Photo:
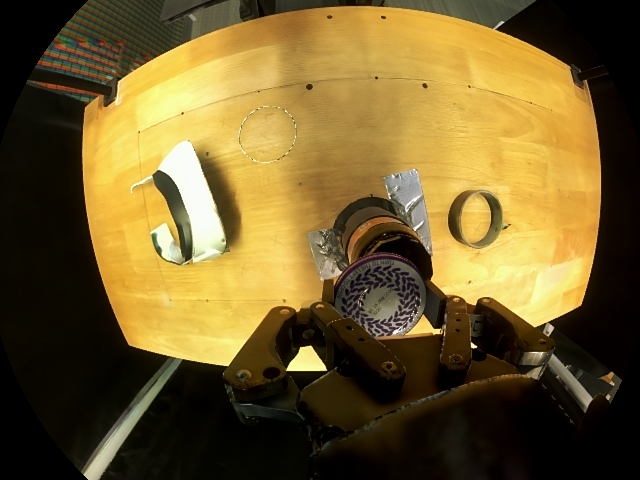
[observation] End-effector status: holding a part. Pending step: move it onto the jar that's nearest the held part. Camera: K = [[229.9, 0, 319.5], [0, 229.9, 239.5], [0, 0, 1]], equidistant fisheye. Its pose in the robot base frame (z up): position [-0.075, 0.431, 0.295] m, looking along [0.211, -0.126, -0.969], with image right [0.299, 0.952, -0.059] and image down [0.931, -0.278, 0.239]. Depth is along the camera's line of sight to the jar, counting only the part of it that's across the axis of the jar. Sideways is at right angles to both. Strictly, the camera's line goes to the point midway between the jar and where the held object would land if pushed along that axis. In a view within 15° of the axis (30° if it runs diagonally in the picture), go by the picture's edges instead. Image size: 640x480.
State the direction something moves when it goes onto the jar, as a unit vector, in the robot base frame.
[0.00, 0.00, -1.00]
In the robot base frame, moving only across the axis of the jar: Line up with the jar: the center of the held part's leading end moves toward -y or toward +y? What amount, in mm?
20 mm +y
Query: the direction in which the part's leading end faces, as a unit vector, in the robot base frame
[0.05, -0.02, -1.00]
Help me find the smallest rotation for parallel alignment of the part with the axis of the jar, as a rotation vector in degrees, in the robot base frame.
[1, 3, 0]
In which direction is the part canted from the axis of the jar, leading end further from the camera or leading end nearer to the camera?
Further
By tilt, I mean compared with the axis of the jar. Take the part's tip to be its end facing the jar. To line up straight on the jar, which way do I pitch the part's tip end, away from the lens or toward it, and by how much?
Toward the lens, 3°
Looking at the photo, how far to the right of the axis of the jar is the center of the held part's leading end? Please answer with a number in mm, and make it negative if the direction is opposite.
-20
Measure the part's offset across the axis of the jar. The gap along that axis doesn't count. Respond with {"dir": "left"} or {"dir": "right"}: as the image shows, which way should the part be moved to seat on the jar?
{"dir": "right"}
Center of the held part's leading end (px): (379, 298)
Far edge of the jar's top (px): (411, 303)
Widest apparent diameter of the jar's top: 75 px
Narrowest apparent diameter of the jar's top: 65 px
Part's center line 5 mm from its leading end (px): (380, 302)
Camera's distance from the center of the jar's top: 18.3 cm
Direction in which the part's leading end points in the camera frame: [0.06, -0.18, 0.98]
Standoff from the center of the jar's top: 23 mm
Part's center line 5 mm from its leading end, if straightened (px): (380, 302)
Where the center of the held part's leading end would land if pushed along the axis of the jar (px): (374, 285)
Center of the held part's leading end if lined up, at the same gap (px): (406, 288)
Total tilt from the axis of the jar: 3 degrees
